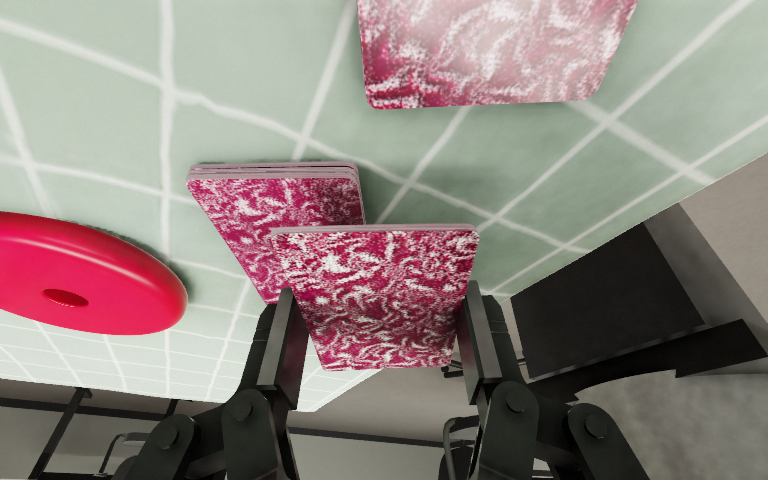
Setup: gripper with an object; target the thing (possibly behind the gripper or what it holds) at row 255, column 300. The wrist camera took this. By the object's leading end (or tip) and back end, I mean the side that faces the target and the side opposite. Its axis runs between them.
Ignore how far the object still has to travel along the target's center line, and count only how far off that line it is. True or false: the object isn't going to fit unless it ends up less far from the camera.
False

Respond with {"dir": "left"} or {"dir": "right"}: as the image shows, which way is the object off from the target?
{"dir": "right"}

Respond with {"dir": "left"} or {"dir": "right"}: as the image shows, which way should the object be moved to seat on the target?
{"dir": "left"}

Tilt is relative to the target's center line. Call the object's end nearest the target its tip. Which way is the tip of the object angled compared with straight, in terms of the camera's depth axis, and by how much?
Away from the camera, 6°
